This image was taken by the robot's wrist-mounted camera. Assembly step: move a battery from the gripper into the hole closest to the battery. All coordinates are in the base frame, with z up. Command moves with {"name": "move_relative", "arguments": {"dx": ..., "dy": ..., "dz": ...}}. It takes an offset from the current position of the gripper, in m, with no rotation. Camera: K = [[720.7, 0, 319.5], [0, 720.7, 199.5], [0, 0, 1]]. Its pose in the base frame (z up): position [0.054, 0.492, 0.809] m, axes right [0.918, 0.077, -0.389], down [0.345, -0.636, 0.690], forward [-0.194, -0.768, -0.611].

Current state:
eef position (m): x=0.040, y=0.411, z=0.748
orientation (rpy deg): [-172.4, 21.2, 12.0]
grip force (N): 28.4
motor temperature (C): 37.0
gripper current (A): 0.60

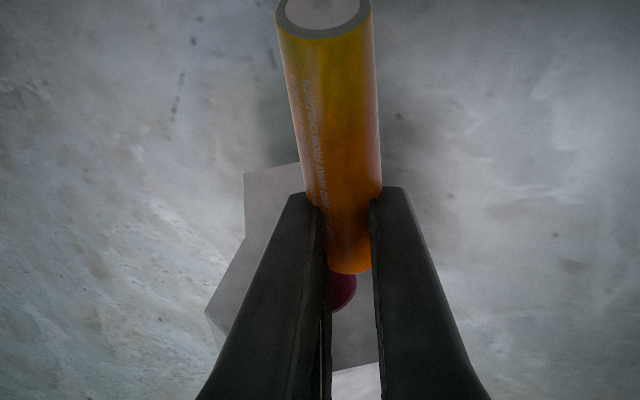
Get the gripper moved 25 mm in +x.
{"name": "move_relative", "arguments": {"dx": 0.025, "dy": 0.000, "dz": 0.000}}

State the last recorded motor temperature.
37.0 C
